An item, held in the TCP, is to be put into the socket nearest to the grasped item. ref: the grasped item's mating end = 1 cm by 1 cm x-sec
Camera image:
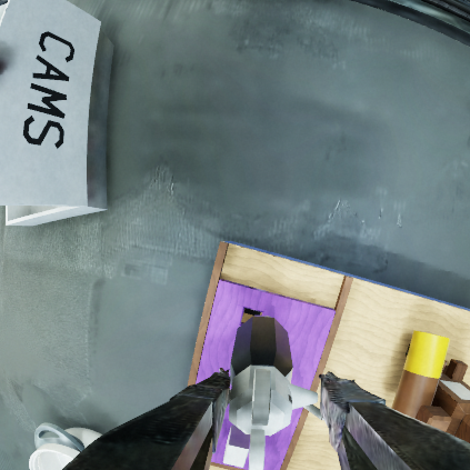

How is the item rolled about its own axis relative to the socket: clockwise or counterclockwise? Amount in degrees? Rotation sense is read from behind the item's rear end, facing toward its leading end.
counterclockwise, 11°

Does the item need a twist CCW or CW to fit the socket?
It needs an 11° twist CW.

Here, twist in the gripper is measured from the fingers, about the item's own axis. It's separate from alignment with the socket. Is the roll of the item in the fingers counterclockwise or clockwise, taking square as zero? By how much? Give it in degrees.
clockwise, 1°

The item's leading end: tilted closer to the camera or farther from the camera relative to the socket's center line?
closer

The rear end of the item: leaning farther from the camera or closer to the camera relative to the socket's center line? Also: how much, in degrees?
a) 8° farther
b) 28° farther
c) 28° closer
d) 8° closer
a

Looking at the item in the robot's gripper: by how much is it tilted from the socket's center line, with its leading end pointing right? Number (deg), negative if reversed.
-1
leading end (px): [262, 321]
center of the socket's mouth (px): [251, 318]
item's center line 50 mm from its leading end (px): [261, 365]
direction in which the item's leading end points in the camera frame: [-0.05, -0.25, 0.97]

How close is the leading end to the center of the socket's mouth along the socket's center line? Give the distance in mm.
Hard to tell at this size: probably 0 to 14 mm. A closer look would help.
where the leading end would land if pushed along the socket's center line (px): [262, 319]
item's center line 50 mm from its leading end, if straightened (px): [260, 351]
